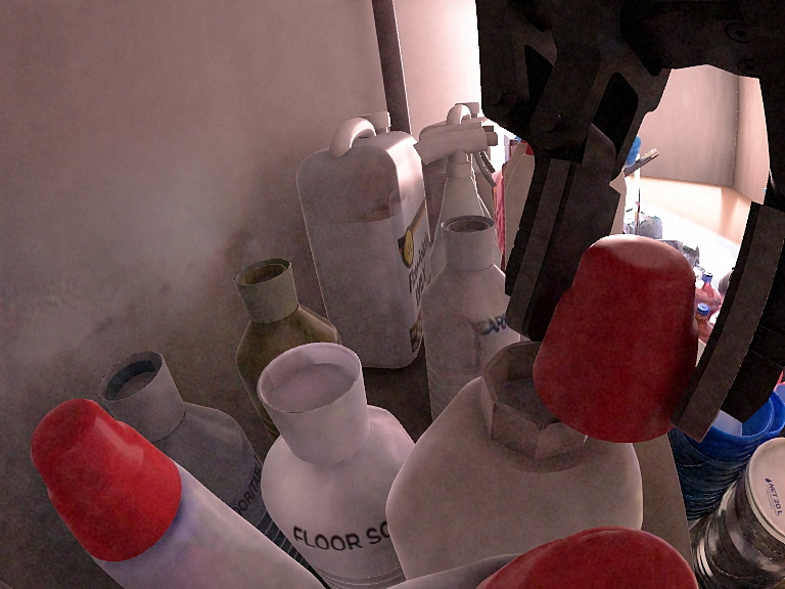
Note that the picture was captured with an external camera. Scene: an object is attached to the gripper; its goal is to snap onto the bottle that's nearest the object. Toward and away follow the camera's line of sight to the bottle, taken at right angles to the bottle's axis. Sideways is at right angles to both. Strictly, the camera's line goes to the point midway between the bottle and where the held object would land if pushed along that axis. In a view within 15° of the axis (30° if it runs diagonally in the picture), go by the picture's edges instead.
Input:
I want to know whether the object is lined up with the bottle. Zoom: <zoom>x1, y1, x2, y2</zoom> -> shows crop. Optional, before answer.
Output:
<zoom>405, 120, 785, 500</zoom>
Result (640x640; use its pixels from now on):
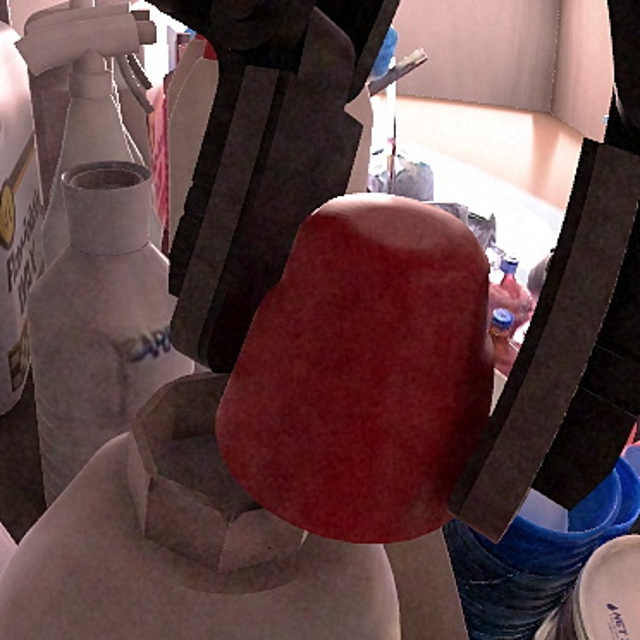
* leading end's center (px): (350, 436)
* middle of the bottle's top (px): (237, 431)
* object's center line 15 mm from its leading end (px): (377, 335)
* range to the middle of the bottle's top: 8.4 cm
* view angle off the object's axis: 49°
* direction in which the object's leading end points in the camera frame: [0.13, 0.86, 0.49]
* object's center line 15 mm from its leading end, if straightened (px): (376, 334)
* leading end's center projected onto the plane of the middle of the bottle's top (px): (345, 453)
